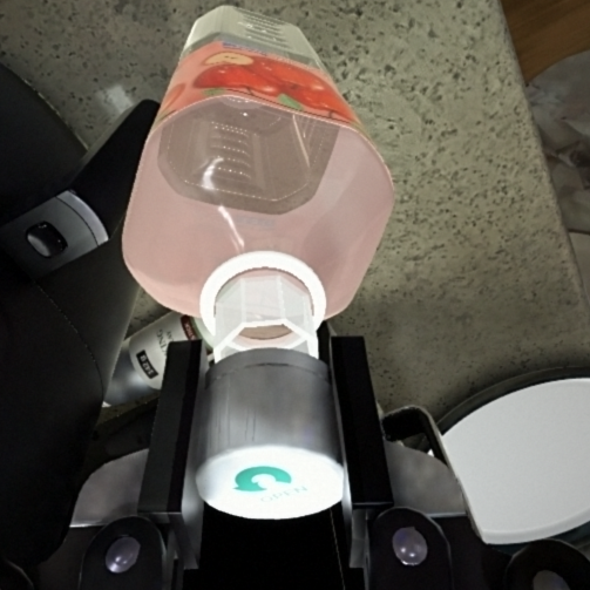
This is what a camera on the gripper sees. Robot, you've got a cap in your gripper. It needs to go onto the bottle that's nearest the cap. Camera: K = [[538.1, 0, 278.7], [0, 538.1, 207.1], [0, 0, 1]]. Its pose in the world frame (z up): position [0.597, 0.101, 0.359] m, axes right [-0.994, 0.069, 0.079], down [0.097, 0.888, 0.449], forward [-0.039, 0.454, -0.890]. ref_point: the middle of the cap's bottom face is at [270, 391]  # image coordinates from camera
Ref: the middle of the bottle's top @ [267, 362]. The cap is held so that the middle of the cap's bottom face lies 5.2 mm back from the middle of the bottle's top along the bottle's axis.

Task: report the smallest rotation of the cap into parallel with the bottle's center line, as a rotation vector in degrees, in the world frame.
[11, -5, 0]

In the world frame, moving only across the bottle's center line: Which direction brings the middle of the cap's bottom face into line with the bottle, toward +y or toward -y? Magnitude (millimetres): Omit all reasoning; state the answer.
-y, 3.8 mm

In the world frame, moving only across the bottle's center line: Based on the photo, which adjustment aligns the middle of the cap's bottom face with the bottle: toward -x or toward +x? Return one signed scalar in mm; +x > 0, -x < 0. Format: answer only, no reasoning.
0.1

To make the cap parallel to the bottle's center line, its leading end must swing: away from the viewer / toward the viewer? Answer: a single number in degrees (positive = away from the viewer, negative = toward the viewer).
11

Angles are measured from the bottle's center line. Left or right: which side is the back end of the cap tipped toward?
Left

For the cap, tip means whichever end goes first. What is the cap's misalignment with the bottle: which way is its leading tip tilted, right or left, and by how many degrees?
Right, 4 degrees

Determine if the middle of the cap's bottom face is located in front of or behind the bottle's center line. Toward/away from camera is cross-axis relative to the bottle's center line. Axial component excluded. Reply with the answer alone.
Behind

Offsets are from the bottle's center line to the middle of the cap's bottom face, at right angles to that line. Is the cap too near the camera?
No
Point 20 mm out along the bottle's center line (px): [273, 434]
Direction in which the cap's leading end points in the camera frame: [-0.01, -0.61, 0.79]
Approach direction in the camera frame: [-0.08, -0.45, 0.89]
